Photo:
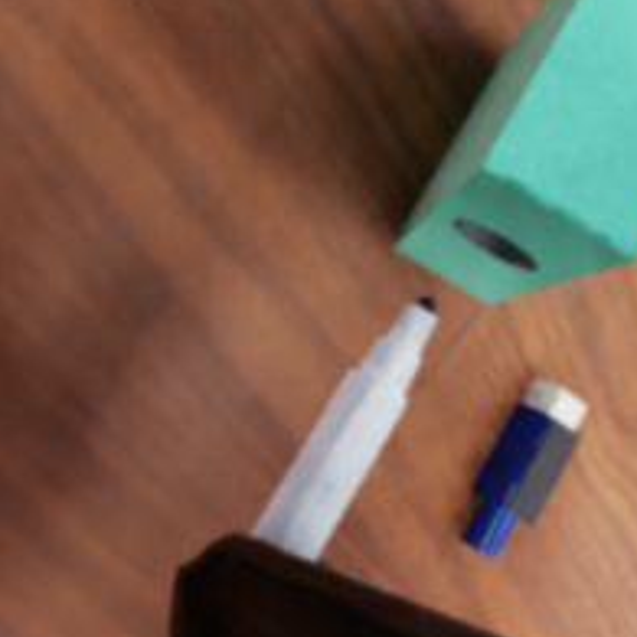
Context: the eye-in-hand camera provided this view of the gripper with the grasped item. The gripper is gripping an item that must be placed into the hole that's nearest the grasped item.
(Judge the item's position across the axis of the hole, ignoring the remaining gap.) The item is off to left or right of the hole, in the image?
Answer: Left
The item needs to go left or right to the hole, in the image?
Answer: Right
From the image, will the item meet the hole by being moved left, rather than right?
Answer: No
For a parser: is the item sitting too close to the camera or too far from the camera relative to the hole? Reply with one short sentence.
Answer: It is too far from the camera.
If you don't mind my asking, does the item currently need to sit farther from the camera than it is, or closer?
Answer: closer
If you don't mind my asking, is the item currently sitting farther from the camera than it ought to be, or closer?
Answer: farther
